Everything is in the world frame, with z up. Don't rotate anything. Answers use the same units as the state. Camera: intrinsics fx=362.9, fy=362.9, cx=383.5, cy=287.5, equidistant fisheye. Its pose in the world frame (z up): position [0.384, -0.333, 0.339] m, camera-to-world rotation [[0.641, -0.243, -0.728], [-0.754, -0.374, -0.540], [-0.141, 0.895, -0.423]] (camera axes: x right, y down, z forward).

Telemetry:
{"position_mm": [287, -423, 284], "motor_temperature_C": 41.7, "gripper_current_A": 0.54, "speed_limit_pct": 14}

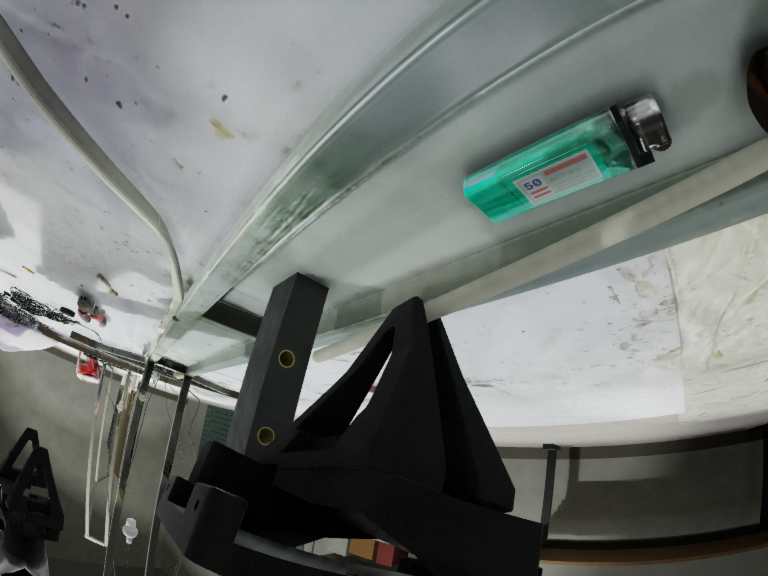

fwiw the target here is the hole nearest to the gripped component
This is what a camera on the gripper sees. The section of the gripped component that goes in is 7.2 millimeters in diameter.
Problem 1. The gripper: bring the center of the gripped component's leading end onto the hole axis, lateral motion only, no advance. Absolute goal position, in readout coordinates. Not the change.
[287, -418, 284]

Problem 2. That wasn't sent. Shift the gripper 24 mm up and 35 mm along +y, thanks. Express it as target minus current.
[0, 35, 24]

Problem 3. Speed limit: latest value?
14%
